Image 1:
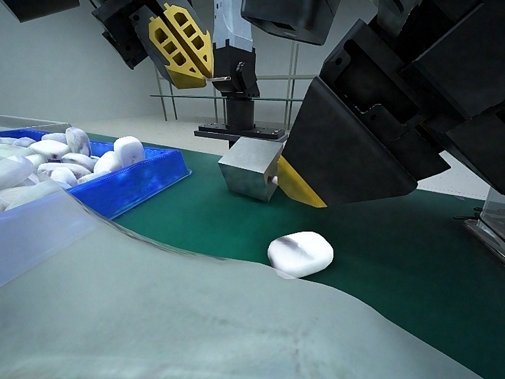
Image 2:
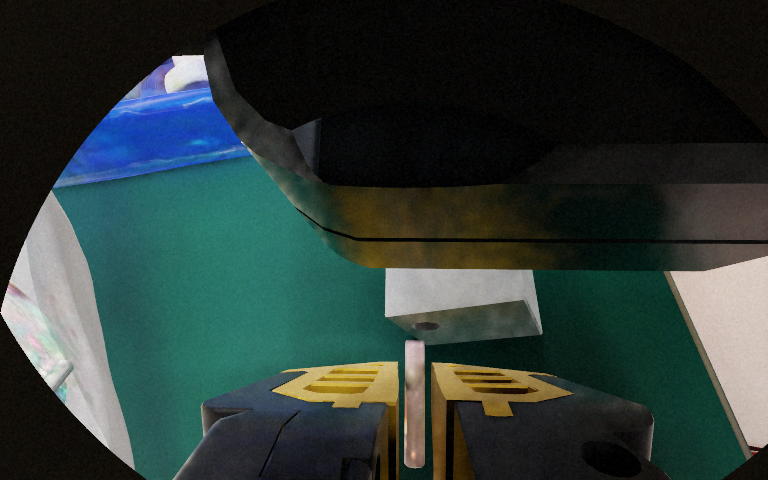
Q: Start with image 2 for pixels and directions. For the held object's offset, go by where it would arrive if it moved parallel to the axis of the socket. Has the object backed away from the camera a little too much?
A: No
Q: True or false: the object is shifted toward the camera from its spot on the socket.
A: True
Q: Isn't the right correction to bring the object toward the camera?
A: No
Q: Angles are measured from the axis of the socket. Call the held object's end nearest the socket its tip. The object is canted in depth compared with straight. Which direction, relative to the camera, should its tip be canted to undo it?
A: Away from the camera
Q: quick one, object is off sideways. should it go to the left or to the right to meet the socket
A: to the right
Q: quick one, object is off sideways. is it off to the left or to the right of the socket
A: to the left
